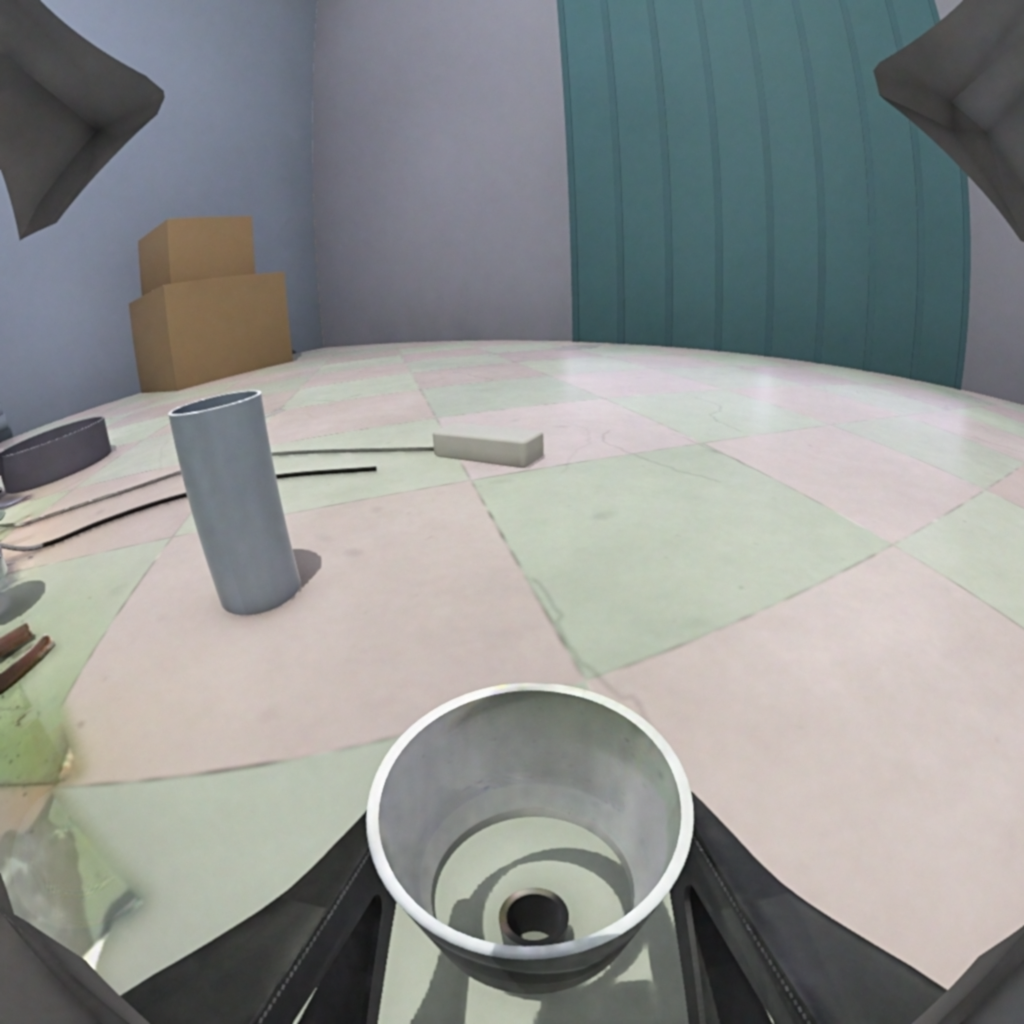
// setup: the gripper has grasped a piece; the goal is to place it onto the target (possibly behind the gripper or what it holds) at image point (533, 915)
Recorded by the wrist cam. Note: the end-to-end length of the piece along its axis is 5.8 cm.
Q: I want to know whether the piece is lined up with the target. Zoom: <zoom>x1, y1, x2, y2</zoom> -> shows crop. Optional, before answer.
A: <zoom>290, 644, 670, 1024</zoom>
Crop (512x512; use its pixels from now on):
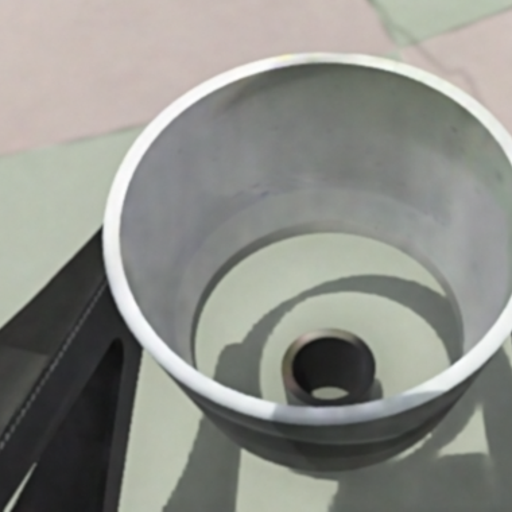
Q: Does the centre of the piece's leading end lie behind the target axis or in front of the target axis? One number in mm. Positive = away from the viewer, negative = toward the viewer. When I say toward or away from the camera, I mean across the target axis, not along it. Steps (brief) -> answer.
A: Leading end at x=327, y=342, target at x=328, y=366
Gap along the axis ≈ 3.9 mm
Pushed straight on, it lands at x=327, y=349
Its miss has a component of 17.2 px away from the viewer
Scale that way ≈ 4.41 px/mm
Offset = 17.2 / 4.41 = 3.9 mm
Final answer: 3.9
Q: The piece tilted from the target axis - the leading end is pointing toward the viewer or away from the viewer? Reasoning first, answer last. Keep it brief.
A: Leading end at x=327, y=342
50 mm back along its center line: x=323, y=239
If it were straight, that would be at x=324, y=209
The difference has a component of 28.9 px toward the viewer
At about 6.06 px/mm, that's 28.9 / 6.06 = 4.8 mm
Its top leans asin(4.8 / 50) = 6° that way, so its leading end points away from the viewer
Final answer: Away
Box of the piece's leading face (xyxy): [185, 225, 469, 471]
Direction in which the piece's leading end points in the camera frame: [0.04, 0.87, 0.49]
